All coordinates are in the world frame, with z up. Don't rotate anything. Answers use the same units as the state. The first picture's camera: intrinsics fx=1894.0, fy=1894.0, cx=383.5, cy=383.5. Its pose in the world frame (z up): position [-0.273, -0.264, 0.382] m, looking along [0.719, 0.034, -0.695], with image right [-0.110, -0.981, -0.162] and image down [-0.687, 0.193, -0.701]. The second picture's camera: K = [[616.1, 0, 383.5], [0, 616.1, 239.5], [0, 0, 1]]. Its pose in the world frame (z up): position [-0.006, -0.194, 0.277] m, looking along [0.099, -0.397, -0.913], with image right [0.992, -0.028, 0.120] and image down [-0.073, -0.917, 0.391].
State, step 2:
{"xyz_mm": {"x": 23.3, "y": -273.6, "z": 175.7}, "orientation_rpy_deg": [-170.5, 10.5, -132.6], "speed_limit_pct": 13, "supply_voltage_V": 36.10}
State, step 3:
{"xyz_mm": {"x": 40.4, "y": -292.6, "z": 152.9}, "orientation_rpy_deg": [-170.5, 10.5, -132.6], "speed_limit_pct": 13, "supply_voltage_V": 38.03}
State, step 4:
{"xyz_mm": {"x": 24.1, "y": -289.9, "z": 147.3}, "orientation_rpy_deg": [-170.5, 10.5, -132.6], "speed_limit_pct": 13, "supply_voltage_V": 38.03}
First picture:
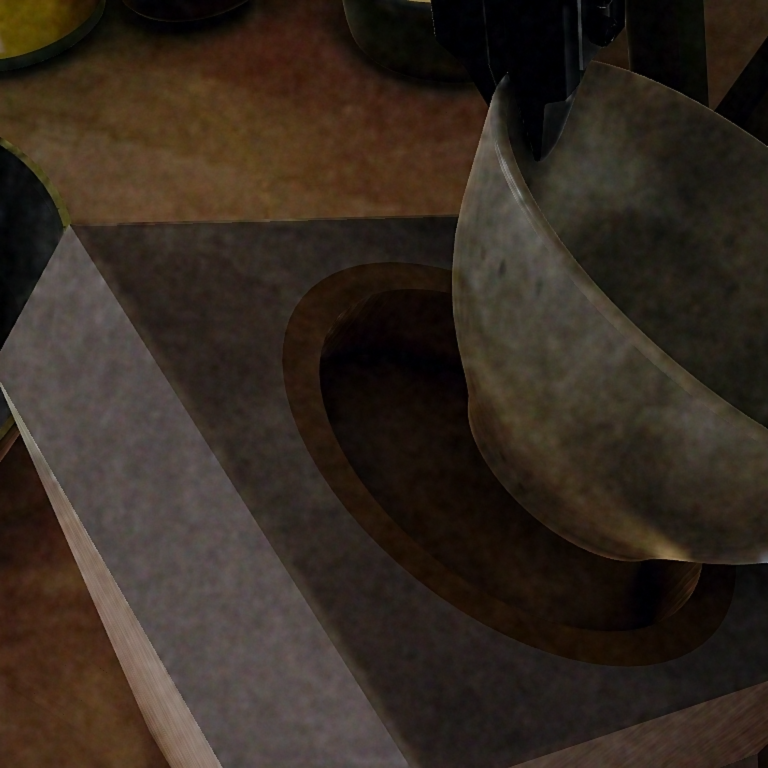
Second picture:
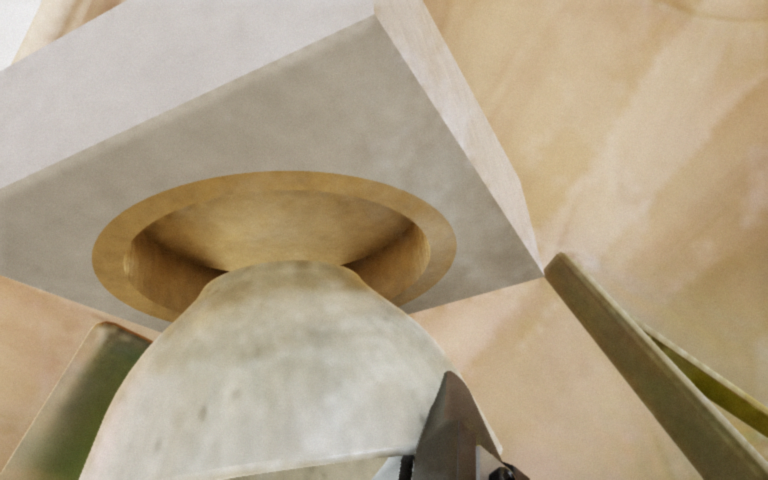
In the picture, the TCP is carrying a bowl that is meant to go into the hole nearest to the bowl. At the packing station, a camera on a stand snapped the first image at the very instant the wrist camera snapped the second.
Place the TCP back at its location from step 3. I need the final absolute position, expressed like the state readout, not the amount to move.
{"x": 40.4, "y": -292.6, "z": 152.9}

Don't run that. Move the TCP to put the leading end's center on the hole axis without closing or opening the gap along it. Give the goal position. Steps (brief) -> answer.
Now at {"x": 24.1, "y": -289.9, "z": 147.3}
Move by {"x": 1.2, "y": 9.0, "z": 7.1}
x: 24.1 + 1.2 = 25.3
y: -289.9 + 9.0 = -280.9
z: 147.3 + 7.1 = 154.4
So: {"x": 25.3, "y": -280.9, "z": 154.4}
